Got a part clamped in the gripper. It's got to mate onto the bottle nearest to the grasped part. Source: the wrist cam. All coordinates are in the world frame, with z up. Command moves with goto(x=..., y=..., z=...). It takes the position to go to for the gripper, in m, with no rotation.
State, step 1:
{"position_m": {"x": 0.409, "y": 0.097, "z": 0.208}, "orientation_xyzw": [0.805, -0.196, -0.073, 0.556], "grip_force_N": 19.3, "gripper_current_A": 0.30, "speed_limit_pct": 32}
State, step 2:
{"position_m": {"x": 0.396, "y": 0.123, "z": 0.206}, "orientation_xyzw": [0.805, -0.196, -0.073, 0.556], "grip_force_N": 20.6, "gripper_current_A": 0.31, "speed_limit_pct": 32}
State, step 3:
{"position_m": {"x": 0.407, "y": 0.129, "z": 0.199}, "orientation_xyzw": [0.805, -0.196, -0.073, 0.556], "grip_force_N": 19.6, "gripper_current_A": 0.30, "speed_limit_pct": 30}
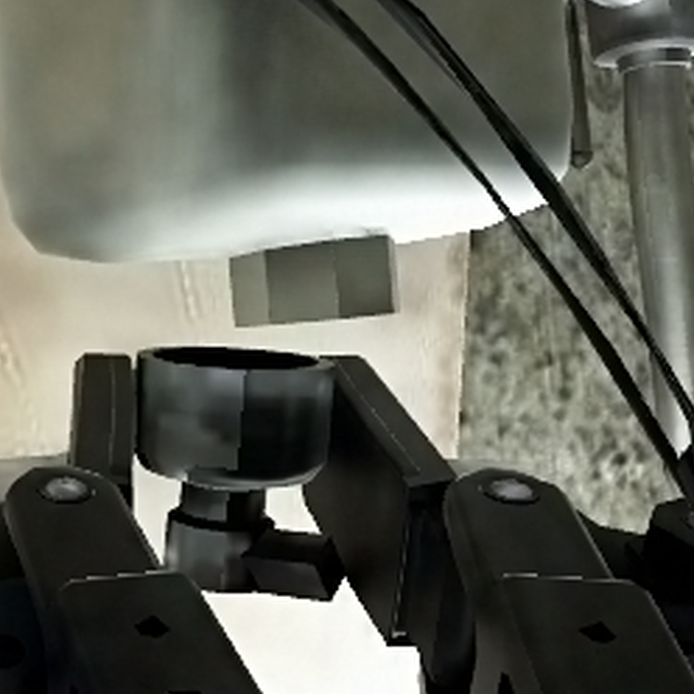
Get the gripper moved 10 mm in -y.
goto(x=0.407, y=0.119, z=0.199)

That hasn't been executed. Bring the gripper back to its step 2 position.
goto(x=0.396, y=0.123, z=0.206)
